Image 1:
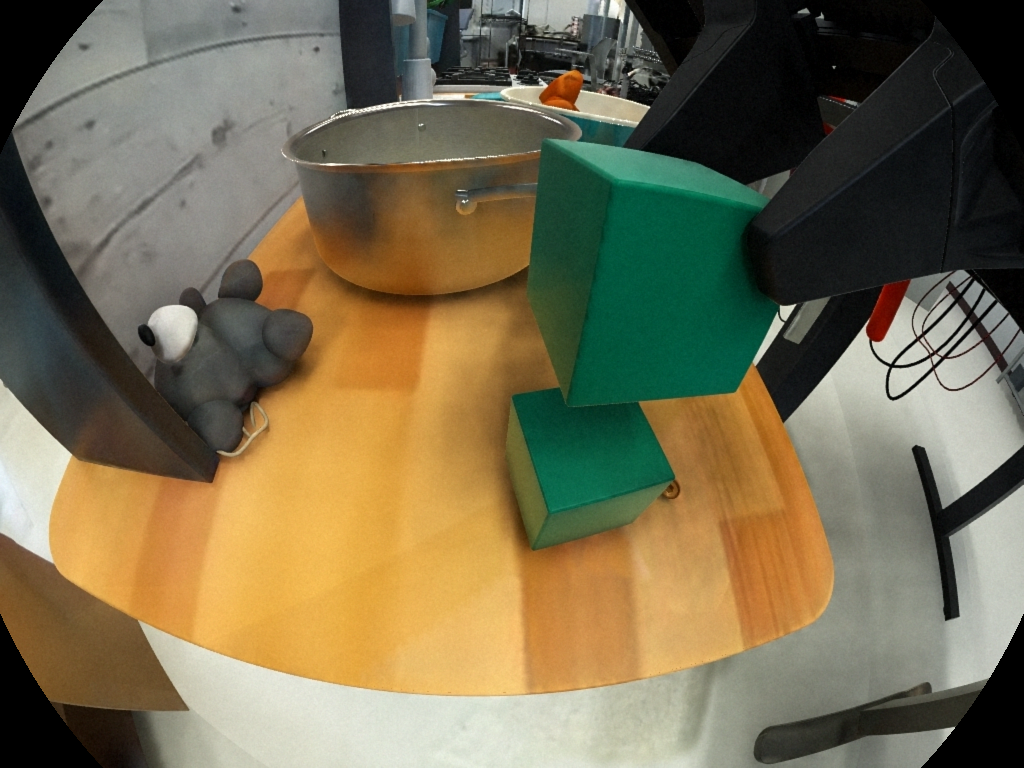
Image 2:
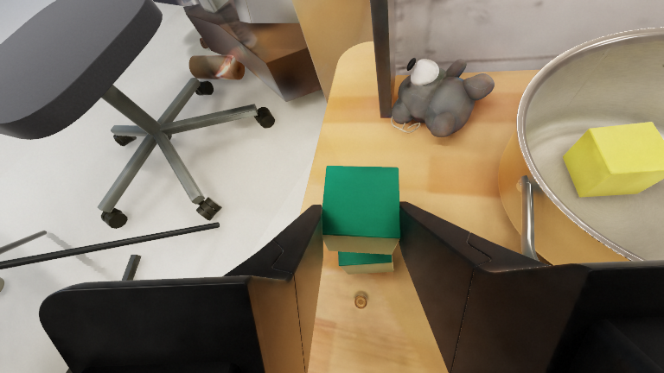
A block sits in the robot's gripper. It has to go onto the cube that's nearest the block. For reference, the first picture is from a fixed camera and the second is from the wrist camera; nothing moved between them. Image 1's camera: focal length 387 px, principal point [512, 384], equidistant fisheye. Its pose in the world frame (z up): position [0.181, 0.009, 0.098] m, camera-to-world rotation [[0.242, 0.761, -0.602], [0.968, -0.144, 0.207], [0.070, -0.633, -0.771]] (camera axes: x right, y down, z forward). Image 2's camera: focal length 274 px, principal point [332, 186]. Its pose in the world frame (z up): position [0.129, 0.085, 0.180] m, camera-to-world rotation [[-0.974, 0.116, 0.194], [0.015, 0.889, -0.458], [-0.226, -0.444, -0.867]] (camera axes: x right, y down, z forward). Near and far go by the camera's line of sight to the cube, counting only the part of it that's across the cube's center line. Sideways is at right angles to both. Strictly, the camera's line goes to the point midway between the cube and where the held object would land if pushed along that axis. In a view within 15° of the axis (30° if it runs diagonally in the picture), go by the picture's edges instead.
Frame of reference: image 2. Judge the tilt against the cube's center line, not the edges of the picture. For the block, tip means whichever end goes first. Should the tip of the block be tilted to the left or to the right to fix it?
The tip should be tilted to the right.
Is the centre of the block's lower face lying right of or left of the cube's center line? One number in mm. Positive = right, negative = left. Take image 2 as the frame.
2
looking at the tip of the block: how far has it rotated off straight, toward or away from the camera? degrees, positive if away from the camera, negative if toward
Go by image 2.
+4°
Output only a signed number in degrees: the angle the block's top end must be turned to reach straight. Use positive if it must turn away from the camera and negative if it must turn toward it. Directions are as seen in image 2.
4
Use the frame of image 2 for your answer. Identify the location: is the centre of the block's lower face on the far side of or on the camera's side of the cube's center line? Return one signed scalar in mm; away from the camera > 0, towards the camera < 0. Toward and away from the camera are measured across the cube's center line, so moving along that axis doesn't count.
-1
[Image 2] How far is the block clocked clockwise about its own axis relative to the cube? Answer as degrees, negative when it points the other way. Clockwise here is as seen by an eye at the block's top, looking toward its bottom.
6
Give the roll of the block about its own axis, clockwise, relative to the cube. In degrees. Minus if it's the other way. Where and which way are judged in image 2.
6
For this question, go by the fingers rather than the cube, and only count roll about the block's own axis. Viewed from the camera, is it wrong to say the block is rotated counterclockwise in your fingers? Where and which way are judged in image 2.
Yes
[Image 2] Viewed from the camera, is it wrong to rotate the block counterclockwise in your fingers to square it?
No
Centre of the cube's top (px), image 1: [593, 435]
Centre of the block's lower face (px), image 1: [625, 339]
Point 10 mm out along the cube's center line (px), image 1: [605, 408]
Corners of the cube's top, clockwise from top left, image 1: [510, 392], [625, 374], [678, 478], [548, 514]
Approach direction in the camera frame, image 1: [-0.07, 0.63, 0.77]
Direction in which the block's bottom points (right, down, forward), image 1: [-0.07, 0.73, 0.68]
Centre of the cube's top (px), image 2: [362, 237]
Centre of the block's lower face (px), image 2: [360, 222]
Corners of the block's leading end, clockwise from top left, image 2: [332, 193], [391, 195], [392, 255], [327, 251]
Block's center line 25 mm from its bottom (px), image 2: [360, 202]
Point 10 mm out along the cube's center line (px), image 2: [360, 232]
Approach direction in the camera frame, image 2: [0.23, 0.44, 0.87]
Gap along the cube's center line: 26 mm
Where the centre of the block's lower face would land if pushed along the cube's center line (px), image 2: [366, 237]
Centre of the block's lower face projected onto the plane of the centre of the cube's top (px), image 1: [590, 426]
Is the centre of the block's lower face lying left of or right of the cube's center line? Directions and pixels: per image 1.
Left
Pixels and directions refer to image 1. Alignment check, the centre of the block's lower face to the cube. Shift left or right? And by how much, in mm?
Right, 1 mm
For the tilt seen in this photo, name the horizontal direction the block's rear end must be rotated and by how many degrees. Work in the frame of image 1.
Right, 4°
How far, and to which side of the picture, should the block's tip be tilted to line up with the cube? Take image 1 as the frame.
4° to the left
